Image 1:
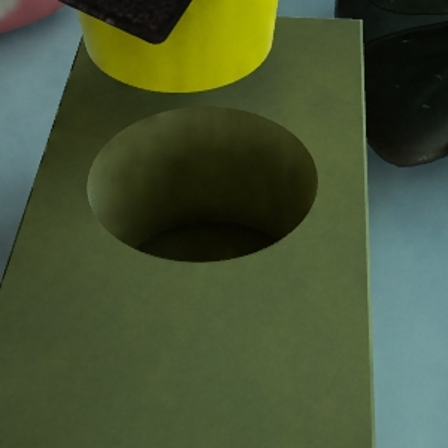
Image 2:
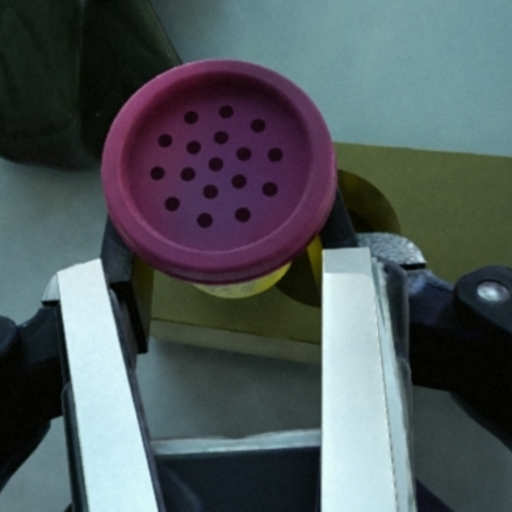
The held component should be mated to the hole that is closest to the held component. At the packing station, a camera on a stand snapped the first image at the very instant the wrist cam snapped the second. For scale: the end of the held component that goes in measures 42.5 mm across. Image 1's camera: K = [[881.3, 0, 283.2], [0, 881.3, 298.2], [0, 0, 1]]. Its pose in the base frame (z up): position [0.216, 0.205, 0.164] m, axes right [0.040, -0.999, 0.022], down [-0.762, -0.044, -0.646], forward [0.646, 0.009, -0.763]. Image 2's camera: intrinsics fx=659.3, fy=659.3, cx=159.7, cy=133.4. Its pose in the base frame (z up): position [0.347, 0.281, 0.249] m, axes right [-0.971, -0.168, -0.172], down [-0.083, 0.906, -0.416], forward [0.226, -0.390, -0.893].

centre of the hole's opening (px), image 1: [203, 177]
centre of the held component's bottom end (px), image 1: [179, 36]
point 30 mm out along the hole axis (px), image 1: [194, 40]
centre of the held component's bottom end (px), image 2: [232, 233]
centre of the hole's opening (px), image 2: [325, 235]
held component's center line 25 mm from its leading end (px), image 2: [225, 204]
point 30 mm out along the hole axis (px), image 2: [331, 202]
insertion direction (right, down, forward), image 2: [0.17, 0.42, 0.89]
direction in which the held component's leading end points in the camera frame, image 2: [0.17, 0.43, 0.89]
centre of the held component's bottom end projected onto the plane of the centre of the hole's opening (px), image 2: [235, 246]
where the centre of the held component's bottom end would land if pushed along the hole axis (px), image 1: [183, 91]
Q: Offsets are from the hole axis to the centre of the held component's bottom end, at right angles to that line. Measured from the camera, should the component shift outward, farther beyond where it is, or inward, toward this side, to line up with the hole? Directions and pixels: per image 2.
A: Outward
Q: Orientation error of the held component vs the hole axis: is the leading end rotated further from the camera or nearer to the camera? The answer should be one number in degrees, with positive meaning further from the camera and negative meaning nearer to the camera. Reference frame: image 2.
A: -1.1
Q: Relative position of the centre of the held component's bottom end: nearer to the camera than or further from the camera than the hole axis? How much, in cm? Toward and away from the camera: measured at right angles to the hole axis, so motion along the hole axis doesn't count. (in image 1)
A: 2.69 cm further
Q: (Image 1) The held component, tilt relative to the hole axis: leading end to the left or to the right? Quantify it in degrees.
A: 1.1 degrees left
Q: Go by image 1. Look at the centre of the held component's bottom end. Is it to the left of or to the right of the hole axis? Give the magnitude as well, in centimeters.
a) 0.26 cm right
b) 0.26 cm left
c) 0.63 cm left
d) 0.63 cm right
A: b
